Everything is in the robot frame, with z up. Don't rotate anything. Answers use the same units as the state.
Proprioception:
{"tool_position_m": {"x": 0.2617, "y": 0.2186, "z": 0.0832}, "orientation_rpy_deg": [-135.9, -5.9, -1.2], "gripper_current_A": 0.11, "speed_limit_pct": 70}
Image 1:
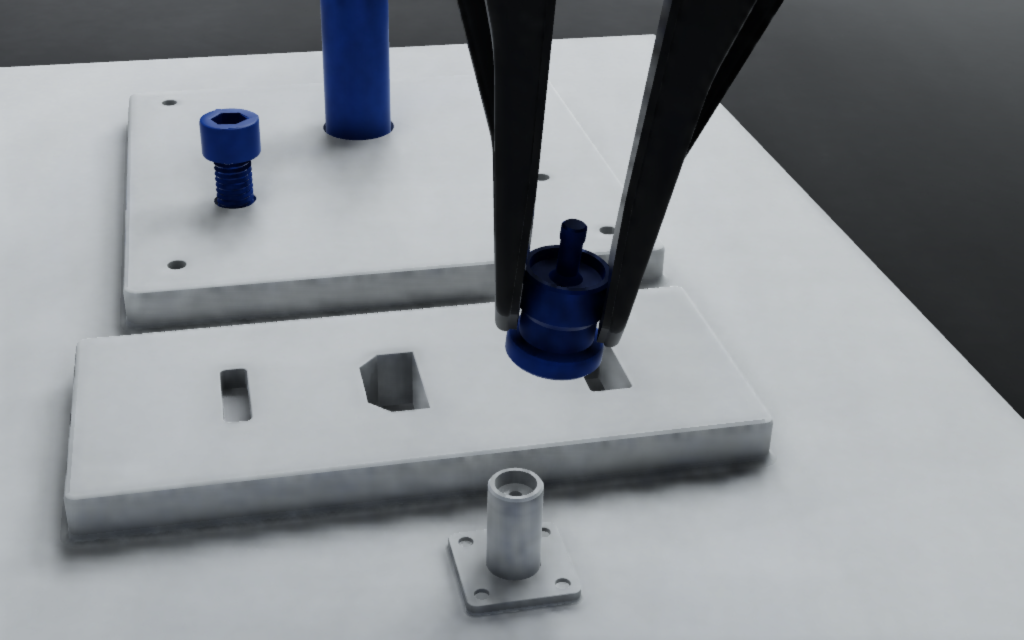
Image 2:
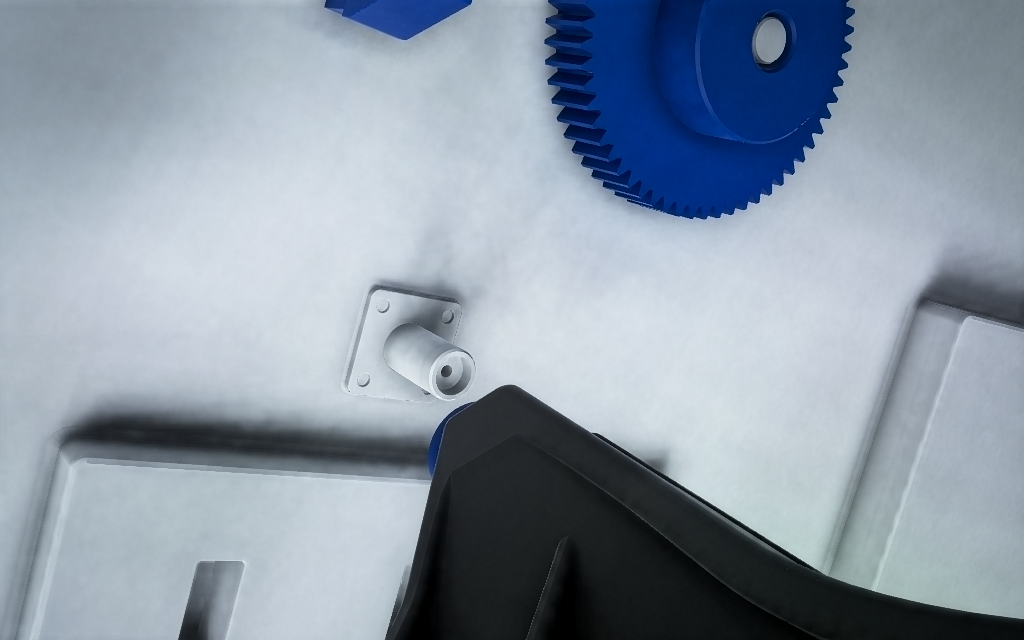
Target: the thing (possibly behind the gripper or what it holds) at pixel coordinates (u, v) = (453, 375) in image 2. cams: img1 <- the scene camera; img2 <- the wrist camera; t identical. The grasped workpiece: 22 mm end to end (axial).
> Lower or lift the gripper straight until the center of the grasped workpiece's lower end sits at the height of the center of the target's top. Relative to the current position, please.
{"x": 0.0000, "y": 0.0000, "z": -0.0183}

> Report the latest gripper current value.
0.11 A

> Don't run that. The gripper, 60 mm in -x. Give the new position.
{"x": 0.2017, "y": 0.2186, "z": 0.0832}
